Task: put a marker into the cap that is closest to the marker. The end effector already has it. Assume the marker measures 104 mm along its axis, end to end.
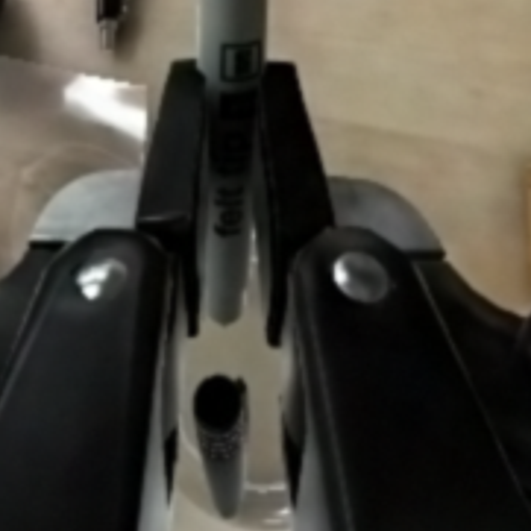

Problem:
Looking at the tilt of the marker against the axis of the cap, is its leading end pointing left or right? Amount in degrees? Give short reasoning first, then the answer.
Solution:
Leading end at [224, 324]
50 mm back along its center line: [228, 149]
If it were straight, that would be at [208, 152]
The difference has a component of 20.5 px right
At about 5.34 px/mm, that's 20.5 / 5.34 = 3.8 mm
Its rear end leans asin(3.8 / 50) = 4° that way, so its leading end points left
Answer: 4 deg left

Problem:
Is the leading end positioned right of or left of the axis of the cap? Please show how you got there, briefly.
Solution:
Leading end at [224, 324], cap at [217, 401]
Gap along the axis ≈ 26.6 mm
Pushed straight in, it lands at [229, 392]
Its miss has a component of 13.4 px right
Scale that way ≈ 4.0 px/mm
Offset = 13.4 / 4.0 = 3.4 mm
Answer: right
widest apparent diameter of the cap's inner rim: 52 px
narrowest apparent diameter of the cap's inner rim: 43 px
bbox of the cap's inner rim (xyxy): [195, 376, 239, 428]
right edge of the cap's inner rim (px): [239, 397]
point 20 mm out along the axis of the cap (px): [211, 351]
